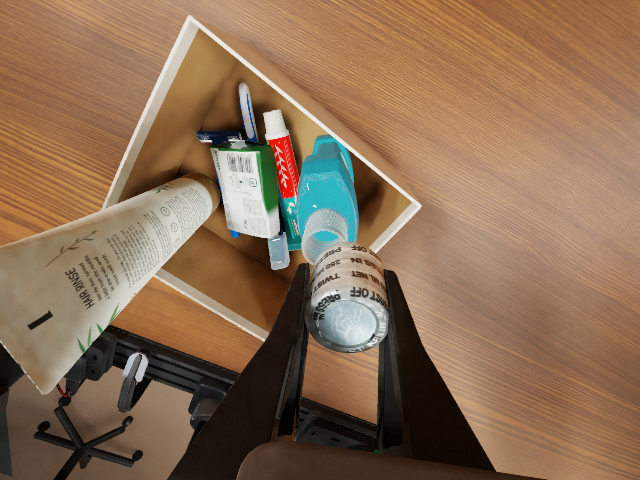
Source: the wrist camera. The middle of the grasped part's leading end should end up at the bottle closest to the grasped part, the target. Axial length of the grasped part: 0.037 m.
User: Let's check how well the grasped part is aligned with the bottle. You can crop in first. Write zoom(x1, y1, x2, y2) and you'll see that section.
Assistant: zoom(280, 190, 430, 340)
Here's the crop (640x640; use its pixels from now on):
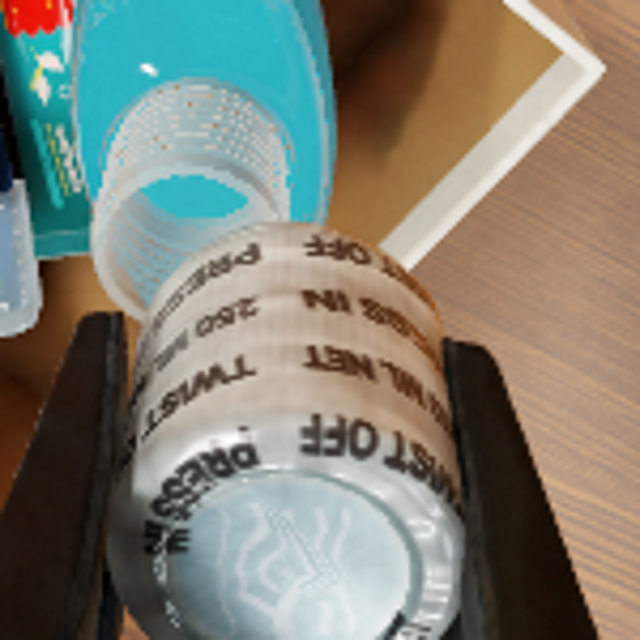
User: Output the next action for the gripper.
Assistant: Shift the grasped part 12.3 mm left and 1.1 mm to the near side. Then push it straight on.
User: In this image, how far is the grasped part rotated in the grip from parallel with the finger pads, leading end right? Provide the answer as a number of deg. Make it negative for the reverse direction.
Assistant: -1
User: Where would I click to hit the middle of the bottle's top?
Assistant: [187, 252]
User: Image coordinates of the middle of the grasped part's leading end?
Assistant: [291, 340]
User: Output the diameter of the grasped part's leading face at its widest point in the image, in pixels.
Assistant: 285
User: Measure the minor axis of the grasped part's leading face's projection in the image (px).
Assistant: 238
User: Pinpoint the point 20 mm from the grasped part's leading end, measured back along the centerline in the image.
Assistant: [288, 453]
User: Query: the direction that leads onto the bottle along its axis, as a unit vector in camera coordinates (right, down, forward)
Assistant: [0.07, -0.45, 0.89]
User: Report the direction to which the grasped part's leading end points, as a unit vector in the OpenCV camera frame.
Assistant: [0.10, -0.45, 0.89]
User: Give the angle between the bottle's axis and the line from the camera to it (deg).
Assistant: 29
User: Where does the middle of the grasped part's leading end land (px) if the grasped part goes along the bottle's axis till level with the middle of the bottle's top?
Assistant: [289, 265]
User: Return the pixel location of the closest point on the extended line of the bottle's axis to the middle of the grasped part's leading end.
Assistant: [179, 325]
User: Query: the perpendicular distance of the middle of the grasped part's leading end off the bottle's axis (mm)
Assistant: 12.4
